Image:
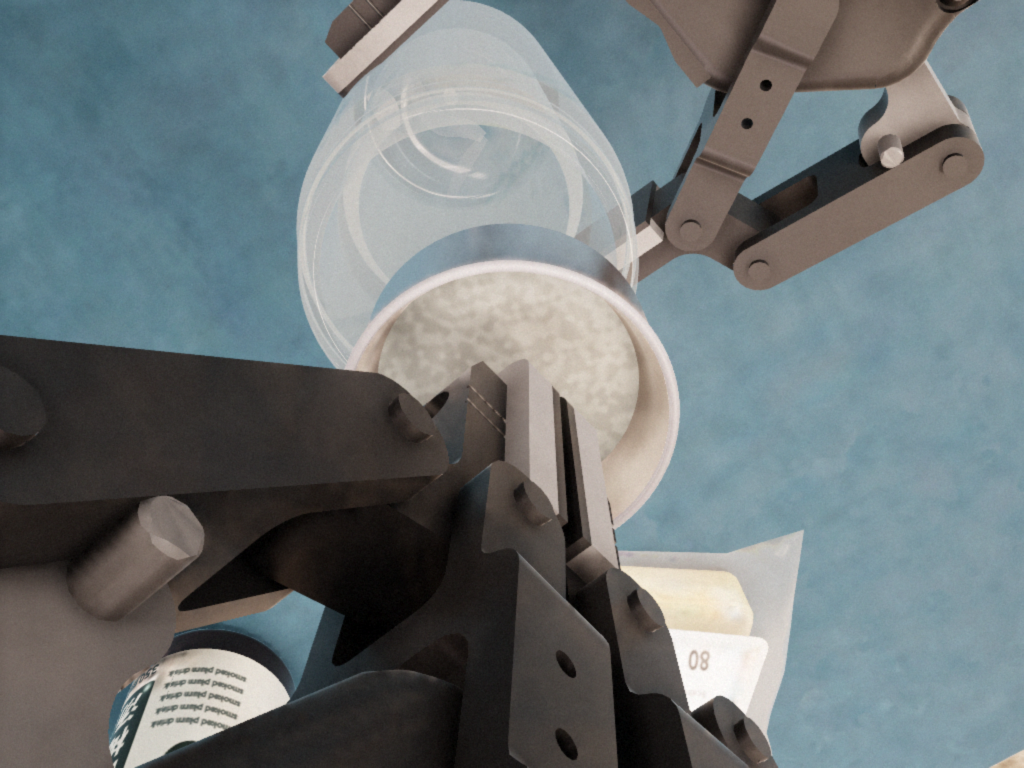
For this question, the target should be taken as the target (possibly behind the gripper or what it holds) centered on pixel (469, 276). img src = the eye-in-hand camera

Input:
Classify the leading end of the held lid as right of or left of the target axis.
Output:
right
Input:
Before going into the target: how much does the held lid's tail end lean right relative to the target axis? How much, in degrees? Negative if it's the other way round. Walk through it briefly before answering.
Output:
Leading end at (508, 360)
10 mm back along its center line: (508, 387)
If it were straight, that would be at (512, 383)
The difference has a component of 4.2 px left
At about 6.34 px/mm, that's 4.2 / 6.34 = 0.7 mm
Its tail end leans asin(0.7 / 10) = 4° that way, so its leading end points right
Final answer: -4
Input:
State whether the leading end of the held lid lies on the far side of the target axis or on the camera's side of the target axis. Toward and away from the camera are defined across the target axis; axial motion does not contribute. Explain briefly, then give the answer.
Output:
Leading end at (508, 360), target at (469, 276)
Gap along the axis ≈ 20.6 mm
Pushed straight in, it lands at (500, 318)
Its miss has a component of 45.6 px away from the camera
Scale that way ≈ 5.23 px/mm
Offset = 45.6 / 5.23 = 8.7 mm
Final answer: far side
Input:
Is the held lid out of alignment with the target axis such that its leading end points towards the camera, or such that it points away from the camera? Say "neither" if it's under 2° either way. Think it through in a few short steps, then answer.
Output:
Leading end at (508, 360)
10 mm back along its center line: (508, 387)
If it were straight, that would be at (512, 383)
The difference has a component of 3.1 px away from the camera
At about 5.81 px/mm, that's 3.1 / 5.81 = 0.5 mm
Its tail end leans asin(0.5 / 10) = 3° that way, so its leading end points towards the camera
Final answer: towards
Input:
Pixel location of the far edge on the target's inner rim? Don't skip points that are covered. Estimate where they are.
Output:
(489, 411)
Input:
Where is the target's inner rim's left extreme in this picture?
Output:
(319, 297)
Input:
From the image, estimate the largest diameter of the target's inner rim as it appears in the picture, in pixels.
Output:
300
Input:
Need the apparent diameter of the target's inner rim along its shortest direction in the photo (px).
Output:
285
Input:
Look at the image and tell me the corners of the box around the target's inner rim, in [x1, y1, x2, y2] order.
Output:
[318, 125, 618, 411]
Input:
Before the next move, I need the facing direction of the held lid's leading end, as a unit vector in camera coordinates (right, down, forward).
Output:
[-0.01, -0.45, 0.89]
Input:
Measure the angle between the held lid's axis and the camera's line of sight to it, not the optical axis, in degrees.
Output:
25
